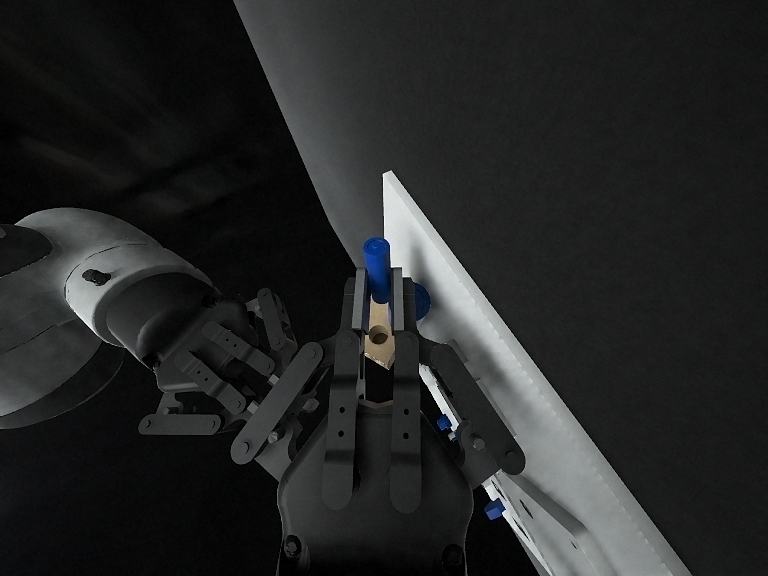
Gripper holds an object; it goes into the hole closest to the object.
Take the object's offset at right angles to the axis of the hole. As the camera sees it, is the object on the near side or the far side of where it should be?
the far side
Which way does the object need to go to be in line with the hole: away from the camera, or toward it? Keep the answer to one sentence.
It needs to go toward the camera.
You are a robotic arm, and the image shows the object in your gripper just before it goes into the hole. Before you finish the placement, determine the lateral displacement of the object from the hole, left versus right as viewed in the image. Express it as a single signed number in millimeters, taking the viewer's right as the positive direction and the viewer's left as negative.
+11 mm
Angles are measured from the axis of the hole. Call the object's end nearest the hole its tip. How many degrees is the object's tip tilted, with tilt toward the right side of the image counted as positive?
-3°
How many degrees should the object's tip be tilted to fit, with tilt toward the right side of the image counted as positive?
3°
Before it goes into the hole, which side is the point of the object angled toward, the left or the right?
It's angled toward the left.
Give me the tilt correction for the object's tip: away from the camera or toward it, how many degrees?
Away from the camera, 8°
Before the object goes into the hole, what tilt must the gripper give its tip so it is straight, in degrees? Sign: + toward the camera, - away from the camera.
-8°
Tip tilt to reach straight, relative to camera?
8° away from the camera.
